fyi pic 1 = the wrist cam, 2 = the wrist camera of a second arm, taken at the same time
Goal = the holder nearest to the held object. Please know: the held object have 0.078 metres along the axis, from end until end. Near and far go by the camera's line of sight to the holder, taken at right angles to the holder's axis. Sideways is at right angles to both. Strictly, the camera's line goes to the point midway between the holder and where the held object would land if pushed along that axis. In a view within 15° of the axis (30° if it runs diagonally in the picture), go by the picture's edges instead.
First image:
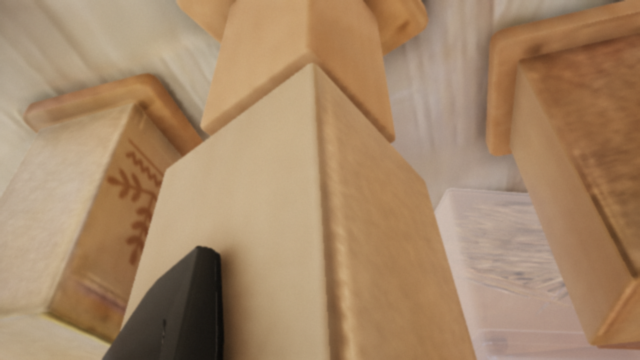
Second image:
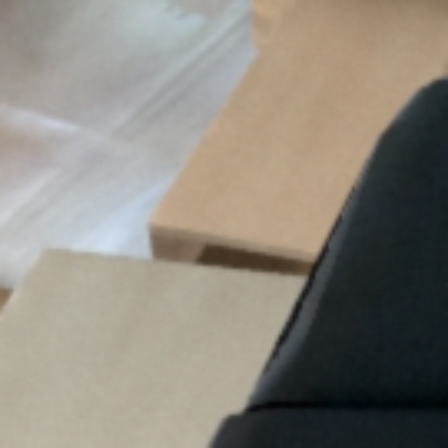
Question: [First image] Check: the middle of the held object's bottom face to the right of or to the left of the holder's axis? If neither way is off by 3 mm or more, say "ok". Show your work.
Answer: Leading end at (300, 176), holder at (299, 135)
Gap along the axis ≈ 4.5 mm
Pushed straight on, it lands at (300, 161)
Its miss has a component of 1.9 px right
Scale that way ≈ 4.42 px/mm
Offset = 1.9 / 4.42 = 0.4 mm
So: ok
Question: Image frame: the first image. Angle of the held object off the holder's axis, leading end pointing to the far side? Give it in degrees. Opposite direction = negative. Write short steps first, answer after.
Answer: If it were straight, the held object would be seen about 50° from end-on
It's seen about 47° from end-on
Its tail end leans 50 - 47 = 3° to the near side, so its leading end points to the far side
So: +3
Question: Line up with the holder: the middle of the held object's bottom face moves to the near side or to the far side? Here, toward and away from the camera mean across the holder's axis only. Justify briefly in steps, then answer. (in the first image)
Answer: The first image: leading end at (300, 176), holder at (299, 135)
The second image: leading end at (200, 310), holder at (251, 275)
Let g be the gap along the axis, d the offset away from the first image's camera, and s the offset to the right in the first image
s ≈ 0.4 mm
In the first image it looks 9.4 mm out along the axis: 0.7 g + 0.72 d = 9.4
In the second image it looks 6.5 mm out along the axis: 0.96 g + 0.25 d + 0.16 s = 6.5
Solving: g = 4.4 mm, d = 8.8 mm
So: near side
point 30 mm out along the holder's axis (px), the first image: (295, 256)
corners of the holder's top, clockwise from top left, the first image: (196, 128), (308, 45), (399, 141), (293, 196)
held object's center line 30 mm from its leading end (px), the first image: (302, 297)
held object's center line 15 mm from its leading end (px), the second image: (150, 409)
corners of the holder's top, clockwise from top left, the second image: (142, 222), (353, 260), (344, 321), (153, 289)
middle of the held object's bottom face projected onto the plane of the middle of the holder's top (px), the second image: (216, 283)
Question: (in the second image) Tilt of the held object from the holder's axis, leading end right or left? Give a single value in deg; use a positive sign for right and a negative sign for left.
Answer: -4
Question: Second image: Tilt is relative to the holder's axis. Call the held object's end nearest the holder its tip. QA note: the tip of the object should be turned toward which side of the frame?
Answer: Right
